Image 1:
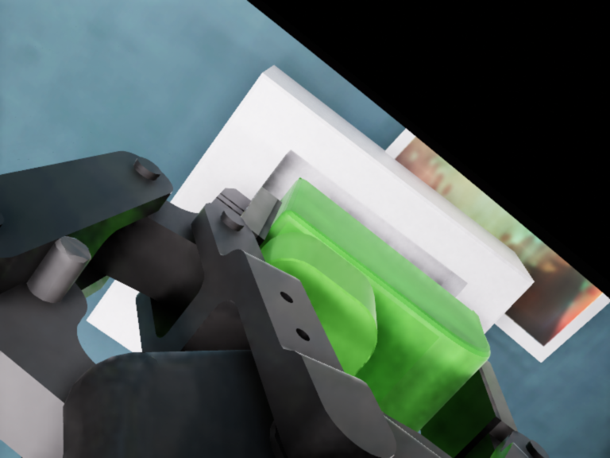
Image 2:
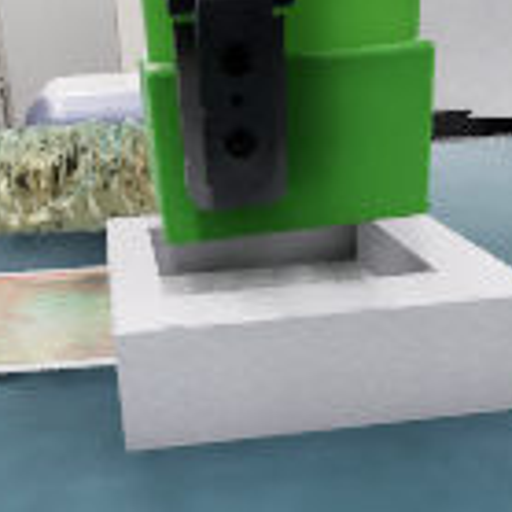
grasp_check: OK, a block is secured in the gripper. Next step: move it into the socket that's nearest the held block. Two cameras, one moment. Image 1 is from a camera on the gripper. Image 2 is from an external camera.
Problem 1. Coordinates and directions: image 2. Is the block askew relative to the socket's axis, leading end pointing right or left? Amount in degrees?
Right, 1.9 deg

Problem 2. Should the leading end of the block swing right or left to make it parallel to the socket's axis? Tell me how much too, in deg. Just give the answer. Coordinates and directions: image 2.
Left, 1.9 deg

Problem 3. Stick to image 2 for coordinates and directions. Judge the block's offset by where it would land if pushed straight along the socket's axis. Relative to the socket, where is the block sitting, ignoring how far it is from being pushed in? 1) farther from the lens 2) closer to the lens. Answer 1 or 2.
1

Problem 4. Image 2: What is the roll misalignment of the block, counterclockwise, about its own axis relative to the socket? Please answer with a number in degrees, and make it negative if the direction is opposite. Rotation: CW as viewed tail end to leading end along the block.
-0.6

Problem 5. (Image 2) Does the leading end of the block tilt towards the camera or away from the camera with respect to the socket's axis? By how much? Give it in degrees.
Away, 2.1 deg

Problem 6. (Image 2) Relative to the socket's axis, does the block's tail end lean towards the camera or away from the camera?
Towards

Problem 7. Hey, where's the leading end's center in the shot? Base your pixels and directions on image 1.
(320, 327)

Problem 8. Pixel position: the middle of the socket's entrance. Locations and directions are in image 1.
(312, 299)

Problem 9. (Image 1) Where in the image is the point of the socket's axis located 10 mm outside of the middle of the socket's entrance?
(310, 313)

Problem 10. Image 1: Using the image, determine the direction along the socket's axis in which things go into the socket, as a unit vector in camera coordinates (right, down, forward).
[0.07, -0.31, 0.95]

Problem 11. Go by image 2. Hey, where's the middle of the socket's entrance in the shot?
(275, 247)

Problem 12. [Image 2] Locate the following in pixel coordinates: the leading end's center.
(274, 197)

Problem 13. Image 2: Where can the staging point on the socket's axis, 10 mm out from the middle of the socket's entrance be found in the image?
(275, 210)

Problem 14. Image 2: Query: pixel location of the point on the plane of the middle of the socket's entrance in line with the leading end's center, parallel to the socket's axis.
(275, 242)

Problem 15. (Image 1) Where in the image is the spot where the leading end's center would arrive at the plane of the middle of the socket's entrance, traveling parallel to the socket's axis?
(322, 309)

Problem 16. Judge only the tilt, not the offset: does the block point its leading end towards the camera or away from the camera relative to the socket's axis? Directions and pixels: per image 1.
Away
